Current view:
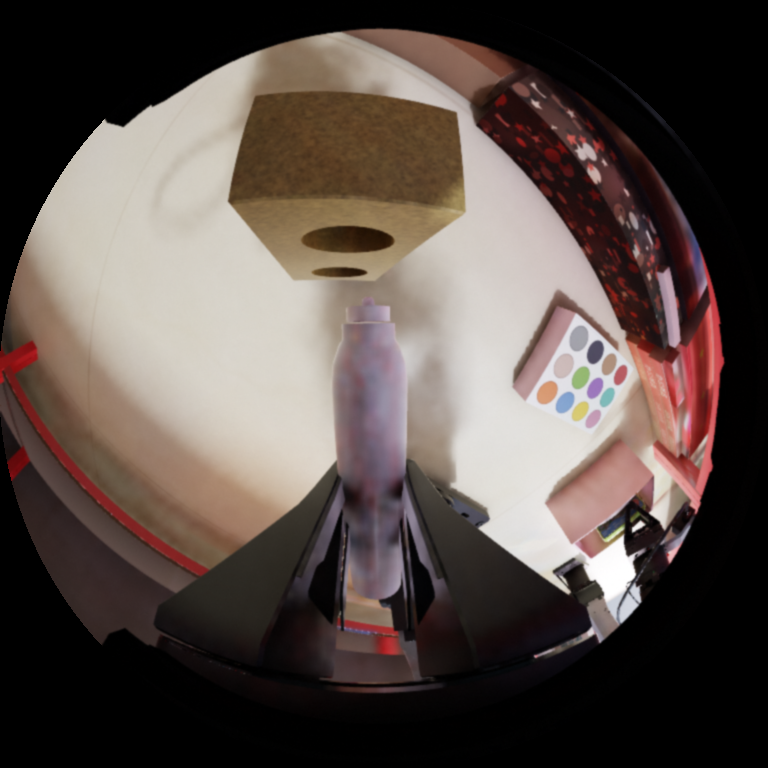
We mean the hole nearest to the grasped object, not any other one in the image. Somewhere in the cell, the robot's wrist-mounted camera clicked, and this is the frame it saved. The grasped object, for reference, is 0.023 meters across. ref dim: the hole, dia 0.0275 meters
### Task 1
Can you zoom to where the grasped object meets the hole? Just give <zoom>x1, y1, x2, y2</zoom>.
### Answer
<zoom>180, 130, 560, 510</zoom>
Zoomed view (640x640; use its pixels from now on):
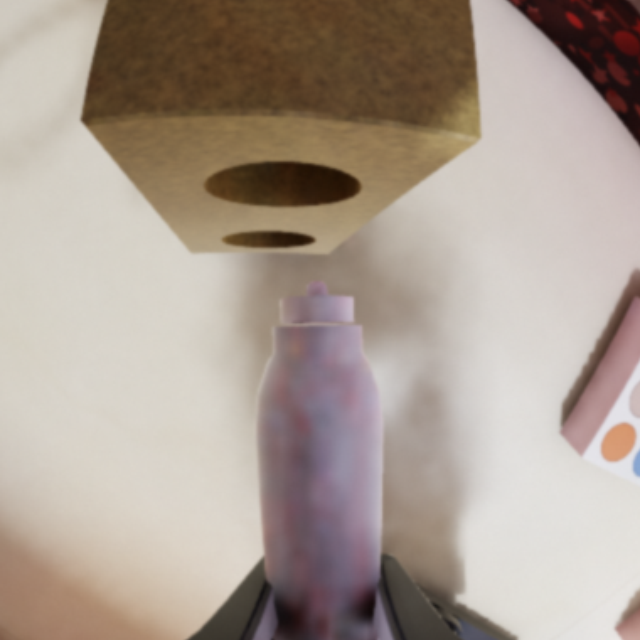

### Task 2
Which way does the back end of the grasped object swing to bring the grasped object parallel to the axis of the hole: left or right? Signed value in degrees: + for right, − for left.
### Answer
-1.6

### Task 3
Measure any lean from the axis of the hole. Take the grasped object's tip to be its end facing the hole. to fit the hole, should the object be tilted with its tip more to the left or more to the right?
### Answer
right

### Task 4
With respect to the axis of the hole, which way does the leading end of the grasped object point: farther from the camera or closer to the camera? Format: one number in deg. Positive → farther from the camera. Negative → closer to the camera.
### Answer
1.0

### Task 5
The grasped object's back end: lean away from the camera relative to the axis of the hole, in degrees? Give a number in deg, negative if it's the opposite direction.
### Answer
-1.0

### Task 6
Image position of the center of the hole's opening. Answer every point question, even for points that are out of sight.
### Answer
[282, 187]

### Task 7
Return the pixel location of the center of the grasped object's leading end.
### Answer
[316, 280]

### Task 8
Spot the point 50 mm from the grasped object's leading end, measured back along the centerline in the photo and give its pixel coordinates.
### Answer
[322, 546]

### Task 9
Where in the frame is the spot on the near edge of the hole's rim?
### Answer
[280, 161]

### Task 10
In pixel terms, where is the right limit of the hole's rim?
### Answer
[360, 190]

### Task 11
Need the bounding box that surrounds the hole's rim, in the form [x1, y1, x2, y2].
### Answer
[204, 161, 361, 206]

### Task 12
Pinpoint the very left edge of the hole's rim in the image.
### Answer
[205, 189]

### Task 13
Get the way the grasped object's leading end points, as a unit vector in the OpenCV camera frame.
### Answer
[-0.01, -0.98, -0.22]

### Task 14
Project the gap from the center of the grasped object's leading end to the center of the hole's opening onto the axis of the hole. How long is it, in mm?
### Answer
17 mm

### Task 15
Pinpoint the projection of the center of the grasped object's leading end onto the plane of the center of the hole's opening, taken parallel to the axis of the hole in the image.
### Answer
[319, 188]

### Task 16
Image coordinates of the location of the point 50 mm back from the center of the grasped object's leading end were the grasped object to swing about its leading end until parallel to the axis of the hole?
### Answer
[314, 544]
